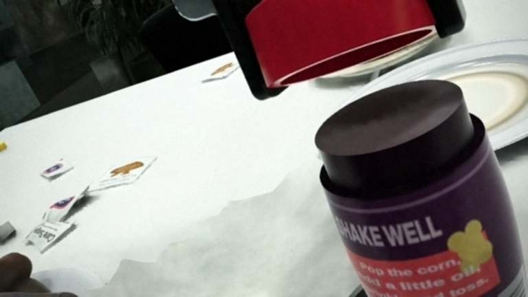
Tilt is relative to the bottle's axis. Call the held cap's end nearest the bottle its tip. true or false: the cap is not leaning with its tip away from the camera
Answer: true
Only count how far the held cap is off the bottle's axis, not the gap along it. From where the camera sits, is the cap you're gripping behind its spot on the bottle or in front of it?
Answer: Behind
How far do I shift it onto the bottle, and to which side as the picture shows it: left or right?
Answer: 3 mm to the right
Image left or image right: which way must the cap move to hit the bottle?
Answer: Image right
